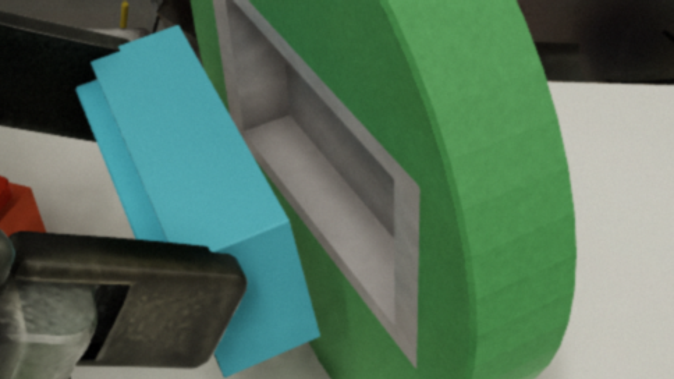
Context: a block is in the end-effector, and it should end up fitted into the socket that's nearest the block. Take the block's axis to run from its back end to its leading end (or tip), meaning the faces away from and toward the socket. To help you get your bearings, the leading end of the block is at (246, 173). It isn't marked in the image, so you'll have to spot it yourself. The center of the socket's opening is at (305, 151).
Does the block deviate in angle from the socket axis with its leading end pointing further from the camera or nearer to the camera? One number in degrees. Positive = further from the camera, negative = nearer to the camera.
-9
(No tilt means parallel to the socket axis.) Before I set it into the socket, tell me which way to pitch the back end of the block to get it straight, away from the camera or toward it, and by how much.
Toward the camera by 9°
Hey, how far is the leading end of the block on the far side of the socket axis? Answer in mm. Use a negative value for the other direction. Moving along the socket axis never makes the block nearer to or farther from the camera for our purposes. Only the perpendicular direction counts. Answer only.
-0.2
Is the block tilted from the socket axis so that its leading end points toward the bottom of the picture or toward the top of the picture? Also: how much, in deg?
up, 1°
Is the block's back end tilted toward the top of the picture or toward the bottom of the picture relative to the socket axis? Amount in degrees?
down, 1°
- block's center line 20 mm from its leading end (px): (148, 211)
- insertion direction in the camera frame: [0.87, -0.36, 0.34]
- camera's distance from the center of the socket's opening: 20.1 cm
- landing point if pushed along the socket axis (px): (306, 151)
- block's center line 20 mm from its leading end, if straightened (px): (149, 209)
